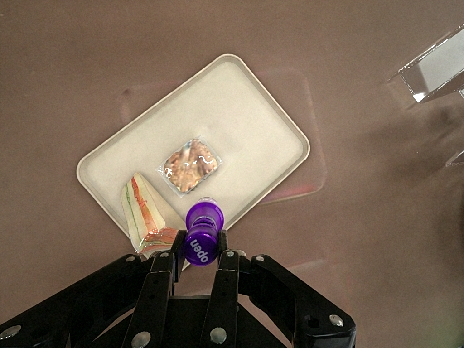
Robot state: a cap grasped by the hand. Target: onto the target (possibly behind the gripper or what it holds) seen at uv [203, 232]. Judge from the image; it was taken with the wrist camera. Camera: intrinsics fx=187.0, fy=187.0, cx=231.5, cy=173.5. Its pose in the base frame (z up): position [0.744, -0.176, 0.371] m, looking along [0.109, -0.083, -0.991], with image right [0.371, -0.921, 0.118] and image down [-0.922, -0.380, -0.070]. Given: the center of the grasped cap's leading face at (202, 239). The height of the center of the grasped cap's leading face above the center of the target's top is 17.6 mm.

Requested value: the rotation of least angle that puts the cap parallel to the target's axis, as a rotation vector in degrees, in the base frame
[-2, 12, 0]

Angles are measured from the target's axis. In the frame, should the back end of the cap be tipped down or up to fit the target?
up

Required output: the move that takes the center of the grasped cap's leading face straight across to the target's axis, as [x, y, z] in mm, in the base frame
[1.6, 0.7, 0.0]

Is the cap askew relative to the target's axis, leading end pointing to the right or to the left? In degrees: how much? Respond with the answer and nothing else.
Right, 3°

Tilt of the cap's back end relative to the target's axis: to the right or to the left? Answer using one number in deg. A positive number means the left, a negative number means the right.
3

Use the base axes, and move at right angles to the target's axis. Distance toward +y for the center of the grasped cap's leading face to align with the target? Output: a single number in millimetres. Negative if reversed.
1

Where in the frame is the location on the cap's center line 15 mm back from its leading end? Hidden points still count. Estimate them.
(201, 248)

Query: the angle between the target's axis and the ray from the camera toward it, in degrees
13°

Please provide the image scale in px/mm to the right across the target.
1.1

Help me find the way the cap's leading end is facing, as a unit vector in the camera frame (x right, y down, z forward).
[-0.07, -0.13, 0.99]

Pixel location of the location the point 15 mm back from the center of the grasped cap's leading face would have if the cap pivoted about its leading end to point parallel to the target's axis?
(202, 244)

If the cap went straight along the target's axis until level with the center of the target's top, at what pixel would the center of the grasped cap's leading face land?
(203, 234)

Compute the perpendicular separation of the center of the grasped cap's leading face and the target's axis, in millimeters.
2 mm
